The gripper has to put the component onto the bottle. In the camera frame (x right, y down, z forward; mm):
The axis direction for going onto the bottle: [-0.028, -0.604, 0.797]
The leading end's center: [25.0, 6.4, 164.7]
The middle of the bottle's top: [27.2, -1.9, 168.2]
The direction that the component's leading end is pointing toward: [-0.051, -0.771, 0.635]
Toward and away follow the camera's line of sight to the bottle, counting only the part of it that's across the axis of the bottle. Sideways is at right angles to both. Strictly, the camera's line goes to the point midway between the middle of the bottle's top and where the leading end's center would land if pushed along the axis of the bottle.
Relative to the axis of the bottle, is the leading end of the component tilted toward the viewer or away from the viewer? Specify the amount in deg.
13 degrees toward
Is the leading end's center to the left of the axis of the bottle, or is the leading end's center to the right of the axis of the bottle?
left
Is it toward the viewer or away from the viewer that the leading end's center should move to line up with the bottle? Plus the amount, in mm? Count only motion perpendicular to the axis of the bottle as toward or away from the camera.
3.5 mm toward
